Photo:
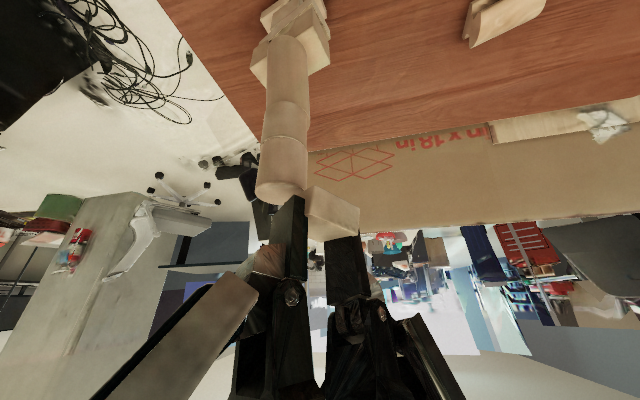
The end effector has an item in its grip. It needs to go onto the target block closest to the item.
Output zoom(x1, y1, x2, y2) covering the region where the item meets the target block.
zoom(180, 70, 400, 290)
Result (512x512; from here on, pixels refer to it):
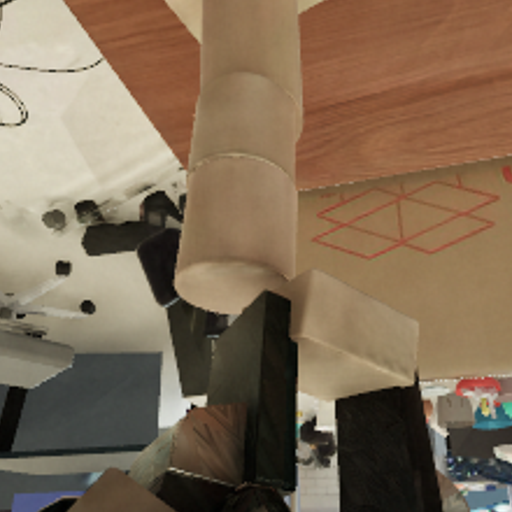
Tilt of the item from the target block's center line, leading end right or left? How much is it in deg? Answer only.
right, 10.4°
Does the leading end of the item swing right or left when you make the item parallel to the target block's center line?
left
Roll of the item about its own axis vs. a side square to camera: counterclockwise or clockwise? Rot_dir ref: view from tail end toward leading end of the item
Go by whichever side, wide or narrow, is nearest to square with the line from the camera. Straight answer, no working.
clockwise
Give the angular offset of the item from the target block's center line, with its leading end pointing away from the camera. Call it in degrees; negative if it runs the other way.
0.3
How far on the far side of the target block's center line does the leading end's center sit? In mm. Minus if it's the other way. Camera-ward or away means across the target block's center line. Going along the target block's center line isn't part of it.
-5.7
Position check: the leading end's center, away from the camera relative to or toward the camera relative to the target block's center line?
toward
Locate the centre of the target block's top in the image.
(235, 292)
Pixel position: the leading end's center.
(327, 313)
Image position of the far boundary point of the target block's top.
(239, 316)
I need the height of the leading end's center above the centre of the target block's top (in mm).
7.9 mm
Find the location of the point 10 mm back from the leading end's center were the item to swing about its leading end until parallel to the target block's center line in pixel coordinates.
(328, 355)
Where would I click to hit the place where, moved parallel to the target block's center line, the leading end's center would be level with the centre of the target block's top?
(326, 283)
